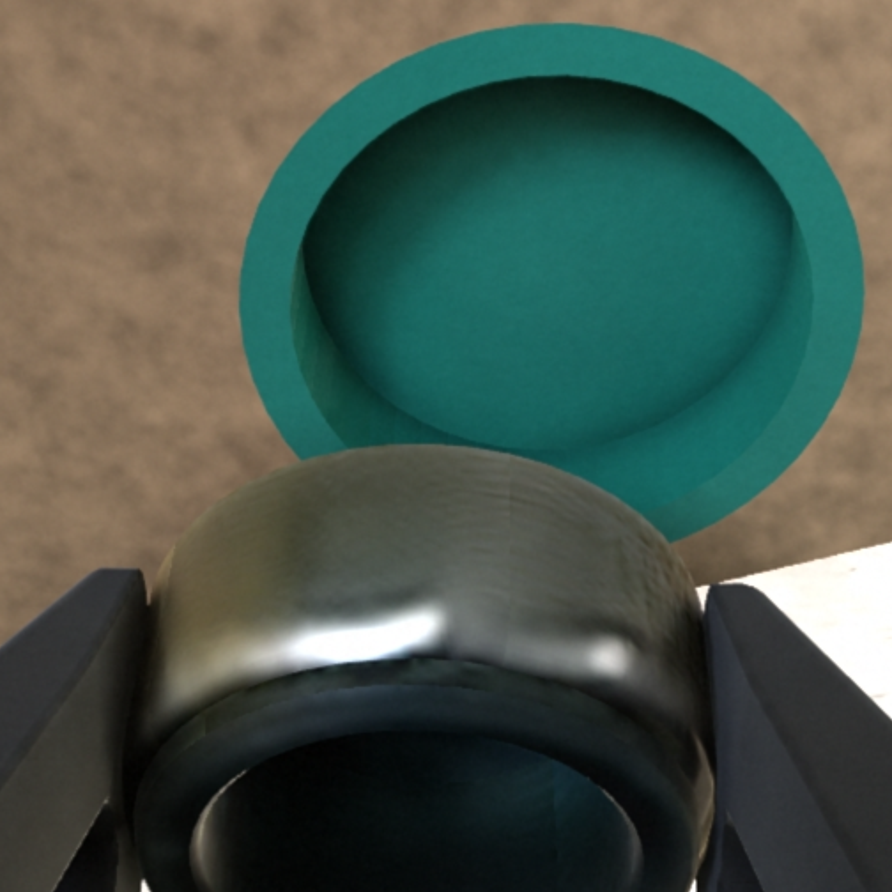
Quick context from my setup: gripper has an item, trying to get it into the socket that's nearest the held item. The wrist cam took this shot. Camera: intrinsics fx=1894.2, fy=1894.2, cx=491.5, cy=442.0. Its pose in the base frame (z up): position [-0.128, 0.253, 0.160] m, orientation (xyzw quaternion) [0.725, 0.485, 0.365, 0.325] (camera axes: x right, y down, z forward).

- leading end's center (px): (427, 632)
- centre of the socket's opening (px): (551, 319)
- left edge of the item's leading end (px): (152, 632)
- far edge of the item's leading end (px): (435, 797)
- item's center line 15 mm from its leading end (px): (418, 828)
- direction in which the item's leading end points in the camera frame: [0.01, -0.69, 0.73]
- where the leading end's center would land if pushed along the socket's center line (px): (434, 437)
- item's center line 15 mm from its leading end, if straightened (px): (421, 800)
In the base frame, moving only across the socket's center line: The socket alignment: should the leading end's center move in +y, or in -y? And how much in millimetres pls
+y, 11 mm
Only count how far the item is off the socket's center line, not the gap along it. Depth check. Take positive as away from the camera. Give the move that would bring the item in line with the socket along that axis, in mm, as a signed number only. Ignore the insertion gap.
-10
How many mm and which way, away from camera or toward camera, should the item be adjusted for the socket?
10 mm toward the camera.
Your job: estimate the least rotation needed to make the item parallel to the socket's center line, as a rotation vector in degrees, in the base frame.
[-3, -9, -2]
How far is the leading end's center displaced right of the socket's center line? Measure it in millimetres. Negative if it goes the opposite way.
-9
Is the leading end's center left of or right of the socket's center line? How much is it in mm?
left, 9 mm
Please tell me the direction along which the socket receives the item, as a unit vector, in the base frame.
[0.44, 0.08, -0.90]
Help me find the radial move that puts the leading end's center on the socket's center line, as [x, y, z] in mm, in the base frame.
[-6.4, 11.3, -2.2]
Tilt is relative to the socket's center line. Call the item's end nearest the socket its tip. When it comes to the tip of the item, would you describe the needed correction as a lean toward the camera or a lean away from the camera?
Away
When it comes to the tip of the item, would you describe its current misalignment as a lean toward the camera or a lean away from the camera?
Toward
